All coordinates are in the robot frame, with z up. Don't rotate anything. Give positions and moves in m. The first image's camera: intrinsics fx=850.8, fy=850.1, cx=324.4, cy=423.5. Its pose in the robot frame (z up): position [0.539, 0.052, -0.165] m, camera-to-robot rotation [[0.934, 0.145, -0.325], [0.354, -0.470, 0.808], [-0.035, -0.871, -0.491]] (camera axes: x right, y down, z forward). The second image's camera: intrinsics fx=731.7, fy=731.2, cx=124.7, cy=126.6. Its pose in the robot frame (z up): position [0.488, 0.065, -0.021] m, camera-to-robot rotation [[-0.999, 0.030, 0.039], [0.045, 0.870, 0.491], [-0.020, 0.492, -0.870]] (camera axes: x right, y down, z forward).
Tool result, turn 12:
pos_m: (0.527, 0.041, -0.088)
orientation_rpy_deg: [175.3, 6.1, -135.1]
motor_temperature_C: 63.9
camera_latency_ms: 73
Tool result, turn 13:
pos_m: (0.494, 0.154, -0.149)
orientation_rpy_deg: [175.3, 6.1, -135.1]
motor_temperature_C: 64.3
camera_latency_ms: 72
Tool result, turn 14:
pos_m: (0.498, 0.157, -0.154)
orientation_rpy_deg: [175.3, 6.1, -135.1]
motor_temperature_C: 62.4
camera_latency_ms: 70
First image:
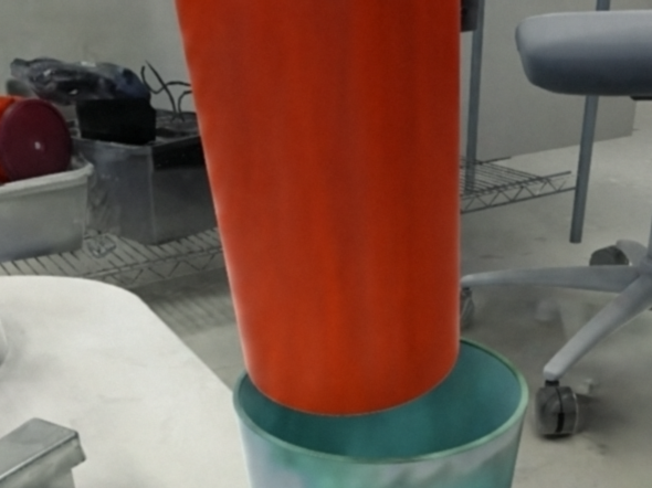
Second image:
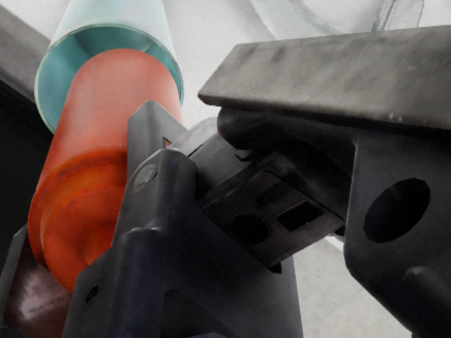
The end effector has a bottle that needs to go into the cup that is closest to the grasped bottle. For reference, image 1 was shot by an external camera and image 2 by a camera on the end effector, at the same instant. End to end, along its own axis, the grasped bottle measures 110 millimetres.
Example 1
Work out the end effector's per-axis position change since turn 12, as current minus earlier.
(-0.029, 0.116, -0.066)
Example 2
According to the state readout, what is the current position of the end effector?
(0.498, 0.157, -0.154)
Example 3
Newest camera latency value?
70 ms
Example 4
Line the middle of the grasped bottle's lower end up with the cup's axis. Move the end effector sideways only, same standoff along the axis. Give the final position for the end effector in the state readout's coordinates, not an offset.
(0.503, 0.157, -0.154)
